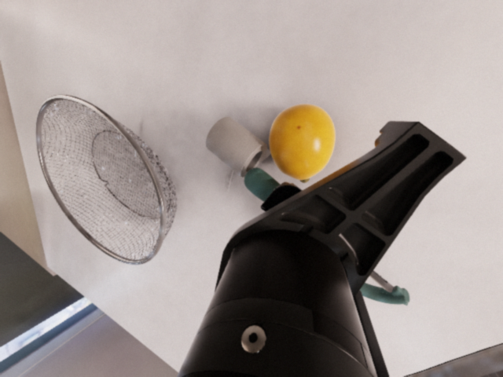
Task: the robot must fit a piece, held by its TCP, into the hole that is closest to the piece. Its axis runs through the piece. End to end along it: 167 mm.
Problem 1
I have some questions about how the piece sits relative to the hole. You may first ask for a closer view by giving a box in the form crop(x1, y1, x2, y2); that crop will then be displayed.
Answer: crop(190, 110, 290, 210)
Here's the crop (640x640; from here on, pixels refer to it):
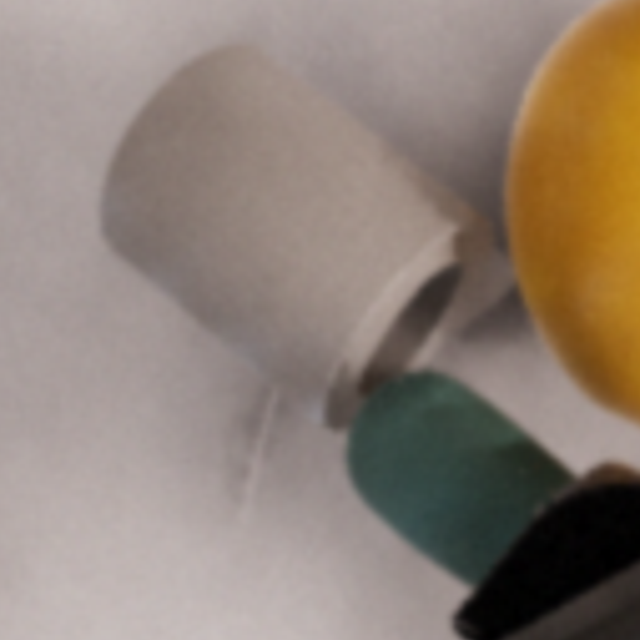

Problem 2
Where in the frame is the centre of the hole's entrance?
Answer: (410, 331)

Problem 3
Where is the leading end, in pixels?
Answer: (367, 405)

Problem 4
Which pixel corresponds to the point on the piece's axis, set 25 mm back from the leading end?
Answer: (490, 506)

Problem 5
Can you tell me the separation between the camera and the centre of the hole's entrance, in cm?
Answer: 18.2 cm

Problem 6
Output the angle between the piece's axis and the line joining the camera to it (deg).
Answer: 73°

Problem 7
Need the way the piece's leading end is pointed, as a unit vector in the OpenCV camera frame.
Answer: [-0.74, -0.63, 0.23]

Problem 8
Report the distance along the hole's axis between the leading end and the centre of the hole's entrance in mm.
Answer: 2.8 mm

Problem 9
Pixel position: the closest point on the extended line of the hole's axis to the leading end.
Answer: (424, 341)

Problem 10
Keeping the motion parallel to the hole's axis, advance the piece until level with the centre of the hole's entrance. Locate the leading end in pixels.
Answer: (353, 393)

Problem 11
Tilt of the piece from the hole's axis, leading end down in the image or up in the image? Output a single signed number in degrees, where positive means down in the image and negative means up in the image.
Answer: 0

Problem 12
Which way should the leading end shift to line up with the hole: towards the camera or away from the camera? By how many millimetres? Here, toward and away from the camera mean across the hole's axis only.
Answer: Unclear from this view: somewhere between 7.0 mm towards and 5.0 mm away. A closer look or another angle would help.
